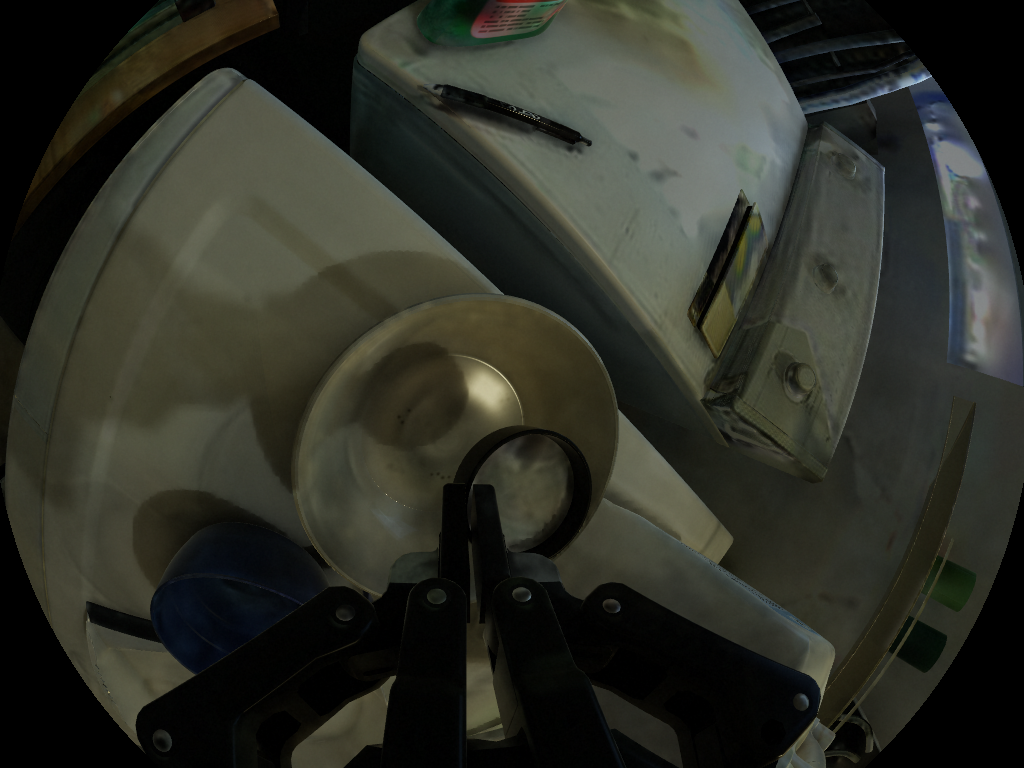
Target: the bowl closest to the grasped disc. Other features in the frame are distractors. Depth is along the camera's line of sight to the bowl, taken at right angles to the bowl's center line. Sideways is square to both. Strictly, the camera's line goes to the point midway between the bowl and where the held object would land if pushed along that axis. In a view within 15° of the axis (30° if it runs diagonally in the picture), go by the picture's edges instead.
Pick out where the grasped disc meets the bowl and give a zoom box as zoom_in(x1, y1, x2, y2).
zoom_in(220, 190, 750, 720)
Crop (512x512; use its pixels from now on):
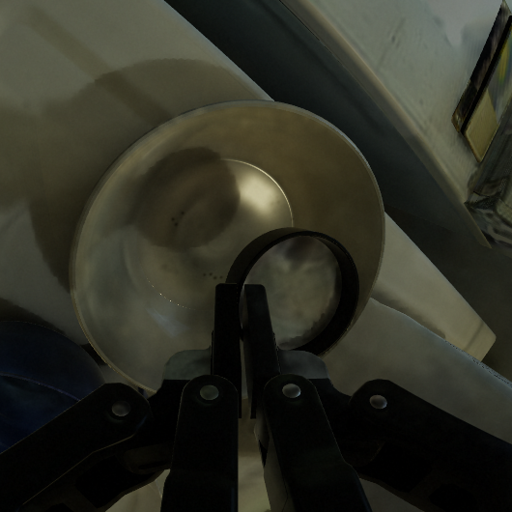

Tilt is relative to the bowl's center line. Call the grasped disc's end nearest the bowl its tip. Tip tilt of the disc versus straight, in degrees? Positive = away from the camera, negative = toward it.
+10.4°

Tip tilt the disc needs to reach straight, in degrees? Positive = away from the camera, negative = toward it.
-10.4°

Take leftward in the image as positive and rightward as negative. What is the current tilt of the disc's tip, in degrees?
7.8°

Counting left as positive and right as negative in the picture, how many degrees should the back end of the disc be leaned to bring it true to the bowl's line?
7.8°

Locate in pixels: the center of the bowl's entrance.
(251, 281)

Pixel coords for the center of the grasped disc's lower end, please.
(286, 291)

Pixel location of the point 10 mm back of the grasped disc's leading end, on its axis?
(298, 299)

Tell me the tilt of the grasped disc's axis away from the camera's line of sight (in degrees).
31.8

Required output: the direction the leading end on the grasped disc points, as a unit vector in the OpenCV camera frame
[-0.44, -0.01, 0.90]

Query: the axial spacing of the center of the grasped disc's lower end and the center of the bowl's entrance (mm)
14

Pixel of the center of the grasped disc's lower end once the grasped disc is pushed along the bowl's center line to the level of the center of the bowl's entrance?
(270, 275)

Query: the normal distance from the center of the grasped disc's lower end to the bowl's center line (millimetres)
9
